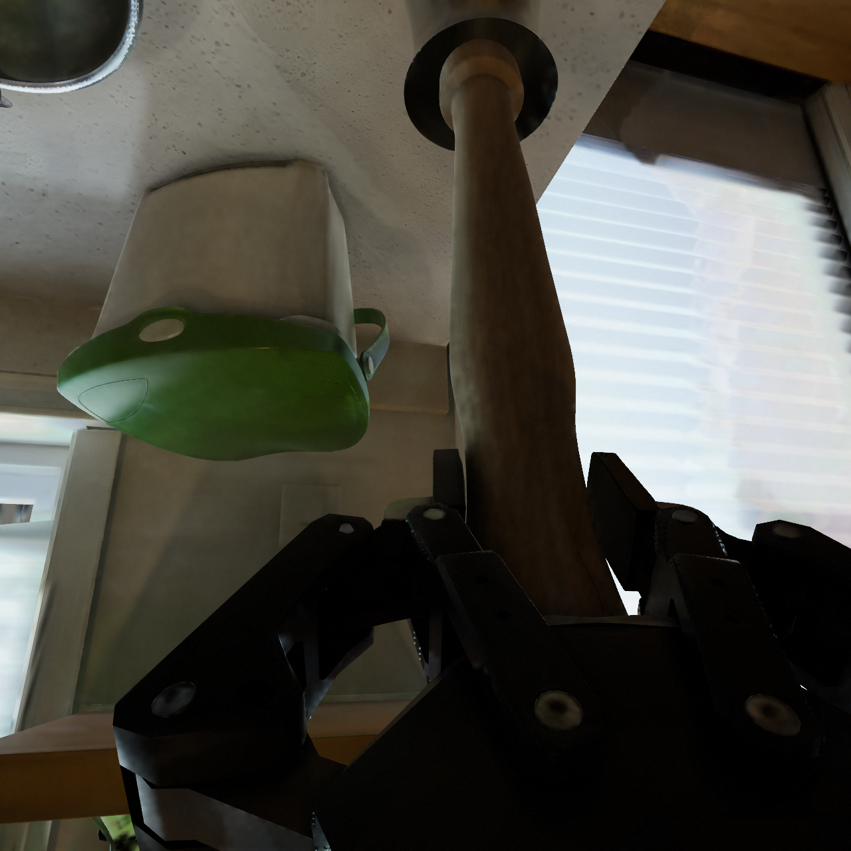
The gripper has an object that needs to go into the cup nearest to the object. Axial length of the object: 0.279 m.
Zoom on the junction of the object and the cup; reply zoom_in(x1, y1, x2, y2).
zoom_in(240, 0, 760, 520)
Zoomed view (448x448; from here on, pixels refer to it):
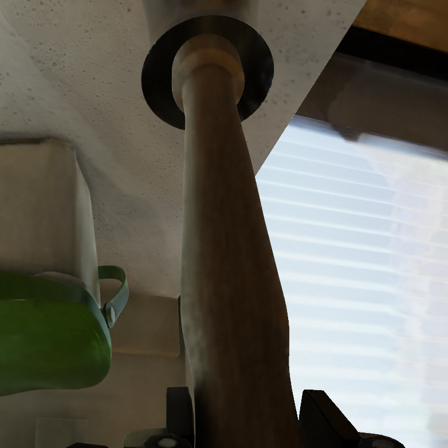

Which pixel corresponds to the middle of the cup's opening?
x=207, y=79

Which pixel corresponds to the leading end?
x=206, y=69

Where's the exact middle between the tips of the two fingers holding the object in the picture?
x=239, y=415

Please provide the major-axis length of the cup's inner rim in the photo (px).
130

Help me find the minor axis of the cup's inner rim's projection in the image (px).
111

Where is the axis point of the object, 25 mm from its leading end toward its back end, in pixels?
x=208, y=92

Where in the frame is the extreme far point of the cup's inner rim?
x=210, y=130

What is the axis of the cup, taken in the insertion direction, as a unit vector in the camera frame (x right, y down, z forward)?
[-0.01, -0.94, 0.35]

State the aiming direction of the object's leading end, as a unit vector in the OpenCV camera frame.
[0.00, -0.82, 0.57]

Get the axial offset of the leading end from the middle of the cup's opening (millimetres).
10.2

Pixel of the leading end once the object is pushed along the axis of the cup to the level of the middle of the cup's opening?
x=205, y=57

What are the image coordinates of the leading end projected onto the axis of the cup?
x=208, y=92

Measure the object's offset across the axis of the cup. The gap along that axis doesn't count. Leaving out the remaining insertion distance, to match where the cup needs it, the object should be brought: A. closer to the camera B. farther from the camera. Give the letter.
B

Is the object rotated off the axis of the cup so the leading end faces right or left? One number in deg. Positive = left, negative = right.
+1

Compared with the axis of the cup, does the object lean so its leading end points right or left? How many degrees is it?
1° left

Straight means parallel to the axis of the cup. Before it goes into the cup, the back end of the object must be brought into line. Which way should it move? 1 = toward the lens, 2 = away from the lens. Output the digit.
2

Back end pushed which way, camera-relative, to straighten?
Away from the camera.
